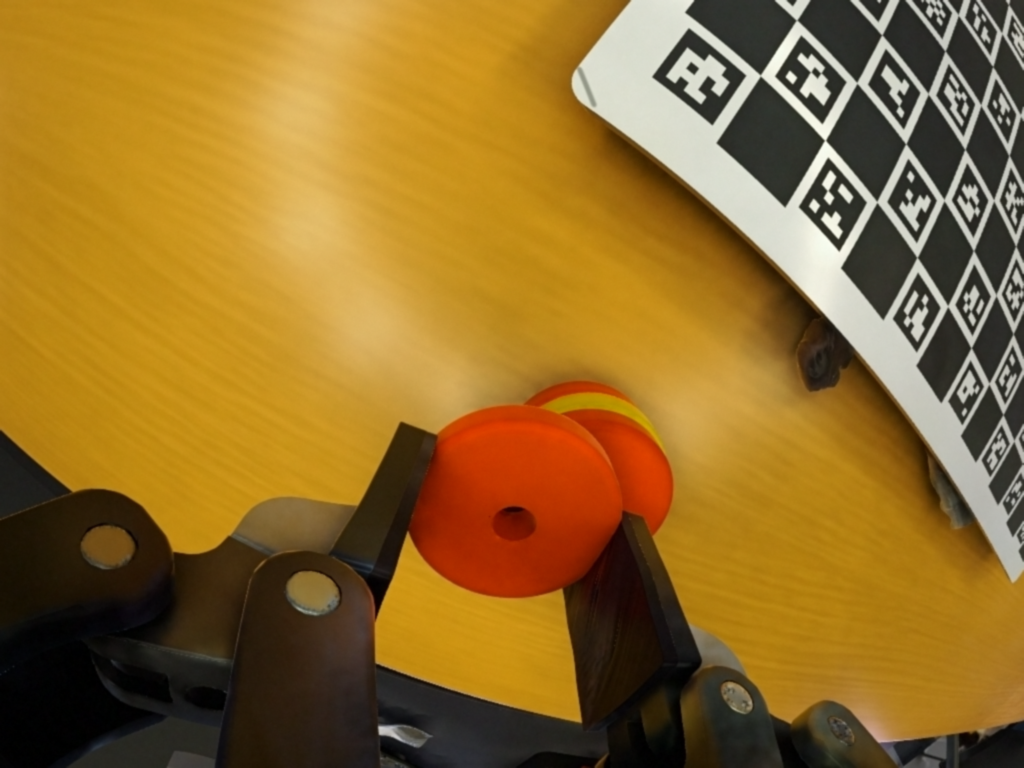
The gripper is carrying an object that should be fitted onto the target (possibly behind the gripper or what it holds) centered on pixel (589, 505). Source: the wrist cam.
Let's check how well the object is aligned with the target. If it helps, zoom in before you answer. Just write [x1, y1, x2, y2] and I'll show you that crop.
[190, 238, 720, 768]
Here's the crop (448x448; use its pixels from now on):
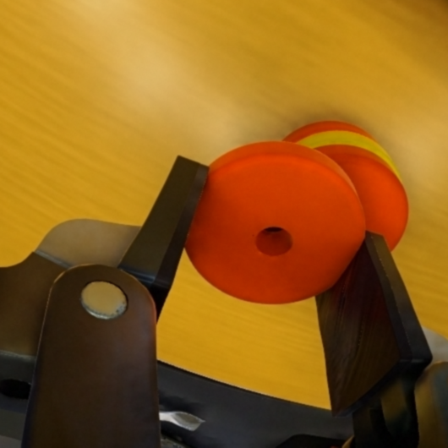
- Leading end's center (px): (273, 217)
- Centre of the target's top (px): (337, 226)
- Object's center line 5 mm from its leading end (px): (273, 230)
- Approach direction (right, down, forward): [-0.01, -0.35, 0.94]
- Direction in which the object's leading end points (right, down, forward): [-0.01, -0.34, 0.94]
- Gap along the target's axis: 8 mm
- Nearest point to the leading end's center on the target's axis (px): (342, 245)
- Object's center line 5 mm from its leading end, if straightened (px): (273, 230)
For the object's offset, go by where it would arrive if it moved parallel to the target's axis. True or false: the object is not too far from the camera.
True
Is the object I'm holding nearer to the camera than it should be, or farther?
It's nearer than it should be.
